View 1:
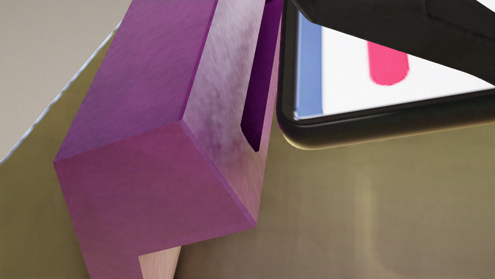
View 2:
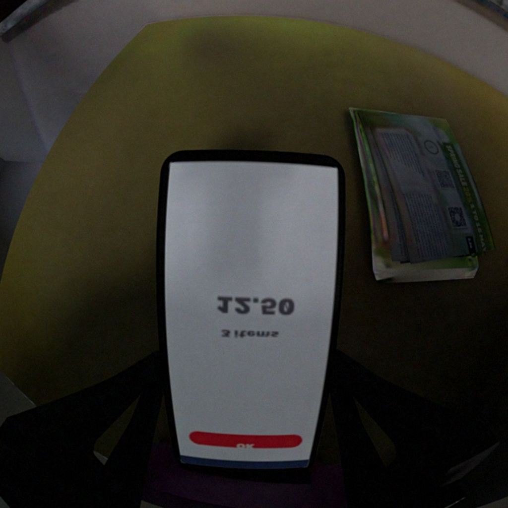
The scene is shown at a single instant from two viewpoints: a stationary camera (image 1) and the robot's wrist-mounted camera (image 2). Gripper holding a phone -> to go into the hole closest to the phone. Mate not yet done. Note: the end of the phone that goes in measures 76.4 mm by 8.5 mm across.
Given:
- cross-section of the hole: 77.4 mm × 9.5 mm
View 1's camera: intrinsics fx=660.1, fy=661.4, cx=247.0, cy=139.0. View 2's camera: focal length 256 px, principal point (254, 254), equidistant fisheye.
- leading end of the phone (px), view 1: (281, 43)
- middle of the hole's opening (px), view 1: (265, 49)
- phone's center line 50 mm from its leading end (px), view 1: (472, 6)
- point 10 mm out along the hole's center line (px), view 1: (298, 37)
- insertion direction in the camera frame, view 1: [-0.88, 0.26, 0.39]
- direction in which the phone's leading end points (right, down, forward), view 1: [-0.95, 0.15, 0.27]
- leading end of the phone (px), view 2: (244, 469)
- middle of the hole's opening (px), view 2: (244, 473)
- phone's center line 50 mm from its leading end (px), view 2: (245, 403)
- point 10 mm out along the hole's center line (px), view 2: (244, 465)
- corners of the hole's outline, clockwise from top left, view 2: (181, 455), (312, 470), (312, 483), (176, 467)
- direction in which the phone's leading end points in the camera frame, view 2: [-0.03, 1.00, 0.04]
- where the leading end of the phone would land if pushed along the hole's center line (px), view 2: (243, 472)
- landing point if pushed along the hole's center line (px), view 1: (266, 49)

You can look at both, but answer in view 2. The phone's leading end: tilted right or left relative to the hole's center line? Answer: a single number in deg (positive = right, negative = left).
0.0

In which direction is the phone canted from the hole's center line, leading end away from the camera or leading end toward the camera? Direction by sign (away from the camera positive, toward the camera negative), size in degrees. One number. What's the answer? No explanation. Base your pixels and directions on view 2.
-10.3

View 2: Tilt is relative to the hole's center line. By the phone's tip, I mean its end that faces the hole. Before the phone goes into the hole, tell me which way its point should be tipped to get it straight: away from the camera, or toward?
Away

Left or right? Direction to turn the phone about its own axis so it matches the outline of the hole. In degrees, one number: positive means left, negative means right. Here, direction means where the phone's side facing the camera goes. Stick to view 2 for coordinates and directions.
6.2

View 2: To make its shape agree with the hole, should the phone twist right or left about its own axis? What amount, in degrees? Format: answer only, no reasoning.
left, 6.2 deg

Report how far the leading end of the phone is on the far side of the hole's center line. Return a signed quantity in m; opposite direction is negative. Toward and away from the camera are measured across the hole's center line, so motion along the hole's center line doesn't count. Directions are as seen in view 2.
0.0002
